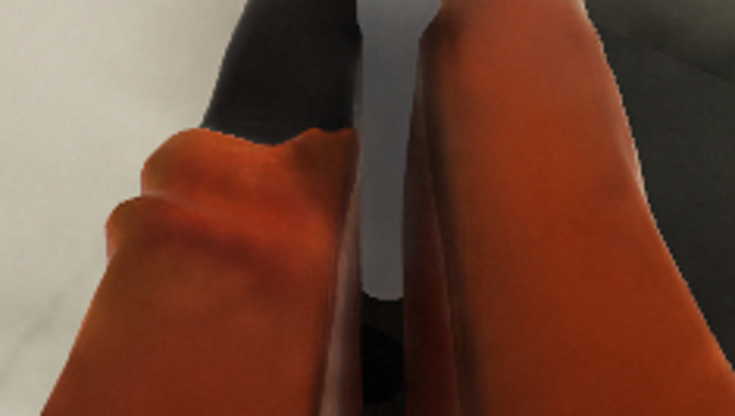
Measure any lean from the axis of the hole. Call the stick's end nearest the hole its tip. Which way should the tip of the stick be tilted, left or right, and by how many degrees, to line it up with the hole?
Left, 11.5 degrees
